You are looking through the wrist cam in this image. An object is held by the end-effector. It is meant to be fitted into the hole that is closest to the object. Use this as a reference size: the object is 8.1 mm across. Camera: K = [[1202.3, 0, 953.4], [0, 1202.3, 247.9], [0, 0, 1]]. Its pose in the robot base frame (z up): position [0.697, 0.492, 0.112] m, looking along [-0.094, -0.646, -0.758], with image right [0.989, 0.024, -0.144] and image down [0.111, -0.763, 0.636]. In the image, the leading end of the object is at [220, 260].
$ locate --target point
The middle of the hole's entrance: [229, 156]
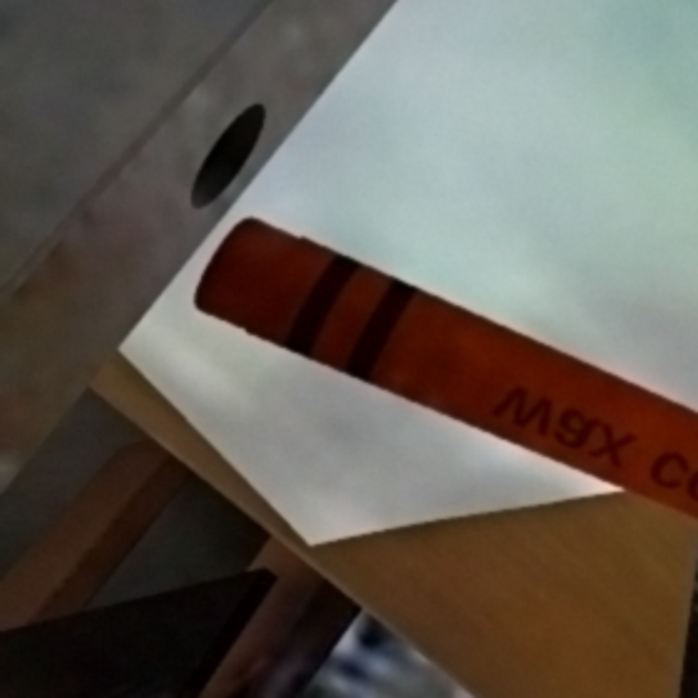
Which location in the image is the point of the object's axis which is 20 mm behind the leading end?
[480, 372]
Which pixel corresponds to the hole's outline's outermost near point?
[213, 145]
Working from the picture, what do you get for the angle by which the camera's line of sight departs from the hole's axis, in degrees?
75
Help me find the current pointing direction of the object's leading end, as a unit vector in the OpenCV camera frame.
[-0.85, -0.44, -0.29]
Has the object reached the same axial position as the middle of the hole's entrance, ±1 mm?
no
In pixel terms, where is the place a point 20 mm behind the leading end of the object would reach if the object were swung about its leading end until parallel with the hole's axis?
[474, 381]
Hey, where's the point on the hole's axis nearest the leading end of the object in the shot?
[294, 188]
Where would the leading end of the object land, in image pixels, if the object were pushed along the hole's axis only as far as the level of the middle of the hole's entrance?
[148, 226]
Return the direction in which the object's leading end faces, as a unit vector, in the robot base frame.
[-0.86, 0.50, 0.06]
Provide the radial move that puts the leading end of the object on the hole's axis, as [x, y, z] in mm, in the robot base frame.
[-0.5, -1.0, -10.1]
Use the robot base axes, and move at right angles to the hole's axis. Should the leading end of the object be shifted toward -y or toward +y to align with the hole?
-y
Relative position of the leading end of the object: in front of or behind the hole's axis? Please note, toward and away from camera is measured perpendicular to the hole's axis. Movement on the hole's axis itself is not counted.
in front
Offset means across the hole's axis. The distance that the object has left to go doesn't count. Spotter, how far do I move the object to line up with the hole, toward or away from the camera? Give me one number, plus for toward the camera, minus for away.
-7.1 mm
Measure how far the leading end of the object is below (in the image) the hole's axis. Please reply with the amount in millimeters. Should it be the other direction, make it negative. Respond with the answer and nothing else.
+7.3
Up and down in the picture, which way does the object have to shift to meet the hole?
Up
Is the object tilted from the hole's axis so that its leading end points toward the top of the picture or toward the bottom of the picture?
down
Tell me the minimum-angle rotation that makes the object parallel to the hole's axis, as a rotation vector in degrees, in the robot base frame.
[-2, -3, 1]
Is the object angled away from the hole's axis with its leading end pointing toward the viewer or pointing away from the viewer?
toward
